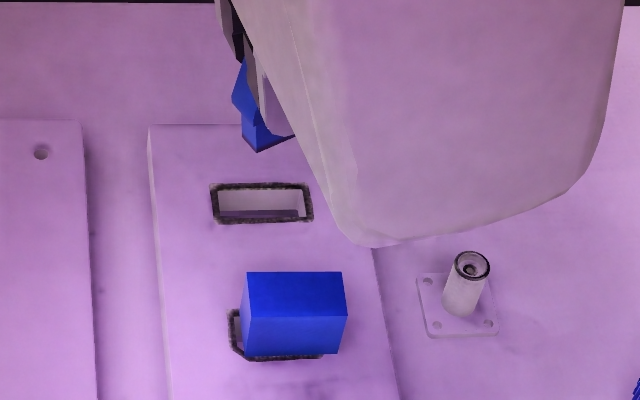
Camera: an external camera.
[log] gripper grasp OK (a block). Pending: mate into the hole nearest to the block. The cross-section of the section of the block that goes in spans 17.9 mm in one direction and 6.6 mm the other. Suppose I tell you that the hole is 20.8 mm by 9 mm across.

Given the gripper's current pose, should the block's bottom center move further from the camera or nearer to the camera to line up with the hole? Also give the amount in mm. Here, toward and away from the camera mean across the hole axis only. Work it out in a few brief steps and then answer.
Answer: Bottom at (284,130), hole at (262,202)
Gap along the axis ≈ 30.2 mm
Pushed straight in, it lands at (268,214)
Its miss has a component of 10.0 px nearer to the camera
Scale that way ≈ 3.32 px/mm
Offset = 10.0 / 3.32 = 3.0 mm
So: Further, 3.0 mm
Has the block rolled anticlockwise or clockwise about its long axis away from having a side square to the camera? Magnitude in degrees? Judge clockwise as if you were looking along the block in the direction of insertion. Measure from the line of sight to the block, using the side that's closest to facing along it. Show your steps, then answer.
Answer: Across its bottom, its midline runs from (249,145) to (318,115)
Square to the camera, that would run from (243,132) to (324,128)
So it's rolled about 30° anticlockwise
So: Anticlockwise, 30°
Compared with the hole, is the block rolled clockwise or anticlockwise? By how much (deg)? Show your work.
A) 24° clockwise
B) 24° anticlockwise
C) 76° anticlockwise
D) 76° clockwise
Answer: Across its bottom, its midline runs from (249,145) to (318,115)
Matched to the hole, that would run from (243,134) to (324,126)
So it's rolled about 24° anticlockwise
So: B
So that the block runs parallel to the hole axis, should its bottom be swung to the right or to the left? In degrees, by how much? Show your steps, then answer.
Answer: Bottom at (284,130)
10 mm back along its center line: (282,96)
If it were straight, that would be at (289,100)
The difference has a component of 7.7 px to the left
At about 4.65 px/mm, that's 7.7 / 4.65 = 1.7 mm
Its tail end leans asin(1.7 / 10) = 10° that way, so its bottom points to the right
So: Left, 10°
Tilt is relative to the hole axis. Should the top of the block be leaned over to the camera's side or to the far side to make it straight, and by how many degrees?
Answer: To the camera's side, 5 degrees.
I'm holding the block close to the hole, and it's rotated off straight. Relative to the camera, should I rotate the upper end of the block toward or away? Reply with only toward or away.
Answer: toward
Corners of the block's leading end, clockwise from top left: (241,137), (310,107), (326,123), (256,154)
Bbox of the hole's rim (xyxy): [216, 187, 307, 218]
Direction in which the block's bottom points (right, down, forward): [0.01, 0.69, 0.72]
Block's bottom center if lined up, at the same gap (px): (277,118)
